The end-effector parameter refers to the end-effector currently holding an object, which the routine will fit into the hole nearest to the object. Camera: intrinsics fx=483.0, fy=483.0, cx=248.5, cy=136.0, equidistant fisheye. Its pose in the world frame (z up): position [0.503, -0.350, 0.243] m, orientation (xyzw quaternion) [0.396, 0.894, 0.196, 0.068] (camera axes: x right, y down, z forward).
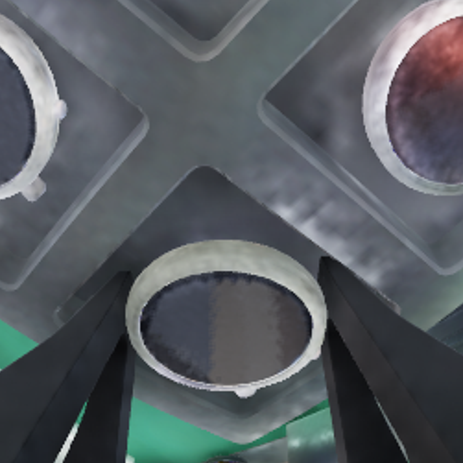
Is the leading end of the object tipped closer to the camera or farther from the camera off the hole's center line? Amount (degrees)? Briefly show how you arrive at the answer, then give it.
Leading end at (226, 311)
10 mm back along its center line: (225, 343)
If it were straight, that would be at (226, 343)
The difference has a component of 0.2 px farther from the camera
At about 2.97 px/mm, that's 0.2 / 2.97 = 0.1 mm
Its tail end leans asin(0.1 / 10) = 1° that way, so its leading end points closer to the camera
Final answer: closer, 1°

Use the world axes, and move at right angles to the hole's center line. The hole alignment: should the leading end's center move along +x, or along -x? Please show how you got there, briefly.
Move right ≈ -0.2 mm, along [-0.65, 0.76, 0.00]
Move farther from the camera ≈ 5.1 mm, along [0.76, 0.65, 0.00]
x: -0.2 × -0.65 + 5.1 × 0.76 = 4.0 mm
Final answer: +x

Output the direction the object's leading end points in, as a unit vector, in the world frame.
[-0.01, 0.00, -1.00]

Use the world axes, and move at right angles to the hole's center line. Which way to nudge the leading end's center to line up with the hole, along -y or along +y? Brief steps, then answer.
Move right ≈ -0.2 mm, along [-0.65, 0.76, 0.00]
Move farther from the camera ≈ 5.1 mm, along [0.76, 0.65, 0.00]
y: -0.2 × 0.76 + 5.1 × 0.65 = 3.2 mm
Final answer: +y

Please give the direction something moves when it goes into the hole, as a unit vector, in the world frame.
[0.00, 0.00, -1.00]

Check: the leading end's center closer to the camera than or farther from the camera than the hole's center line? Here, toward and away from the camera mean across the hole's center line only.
closer

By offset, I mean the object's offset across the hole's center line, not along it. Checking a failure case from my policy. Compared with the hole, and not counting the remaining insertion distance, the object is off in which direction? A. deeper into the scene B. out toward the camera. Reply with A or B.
B

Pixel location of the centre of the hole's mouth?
(225, 324)

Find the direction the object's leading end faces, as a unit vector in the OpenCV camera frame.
[-0.03, -0.41, 0.91]

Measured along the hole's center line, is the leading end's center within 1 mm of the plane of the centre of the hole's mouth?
yes

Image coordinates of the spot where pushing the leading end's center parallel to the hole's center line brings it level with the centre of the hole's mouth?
(226, 309)

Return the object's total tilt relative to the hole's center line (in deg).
1°
